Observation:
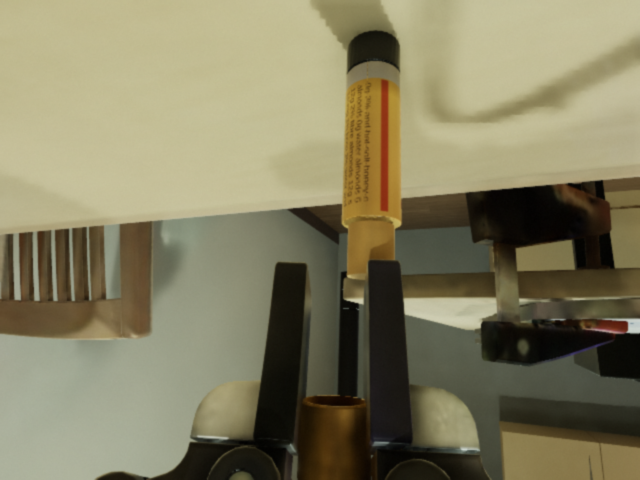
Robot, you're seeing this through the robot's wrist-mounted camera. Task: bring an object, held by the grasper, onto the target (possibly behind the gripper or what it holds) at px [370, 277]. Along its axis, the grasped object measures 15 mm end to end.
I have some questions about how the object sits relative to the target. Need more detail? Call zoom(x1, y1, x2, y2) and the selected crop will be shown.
zoom(210, 190, 500, 480)
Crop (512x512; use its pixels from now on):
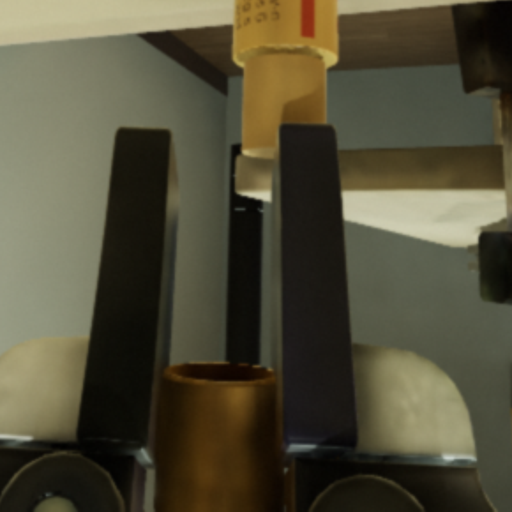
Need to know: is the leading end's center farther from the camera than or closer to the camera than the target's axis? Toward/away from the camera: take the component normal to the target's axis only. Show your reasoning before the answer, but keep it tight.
Leading end at (221, 371), target at (283, 153)
Gap along the axis ≈ 27.8 mm
Pushed straight on, it lands at (228, 146)
Its miss has a component of 5.7 px closer to the camera
Scale that way ≈ 1.09 px/mm
Offset = 5.7 / 1.09 = 5.2 mm
So: closer
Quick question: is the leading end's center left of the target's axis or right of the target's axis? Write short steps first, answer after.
Leading end at (221, 371), target at (283, 153)
Gap along the axis ≈ 27.8 mm
Pushed straight on, it lands at (228, 146)
Its miss has a component of 55.7 px left
Scale that way ≈ 7.43 px/mm
Offset = 55.7 / 7.43 = 7.5 mm
So: left
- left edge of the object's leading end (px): (159, 368)
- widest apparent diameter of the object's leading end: 125 px
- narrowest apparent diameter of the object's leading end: 22 px
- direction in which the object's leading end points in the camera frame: [0.03, -0.97, 0.23]
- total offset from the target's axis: 9.1 mm
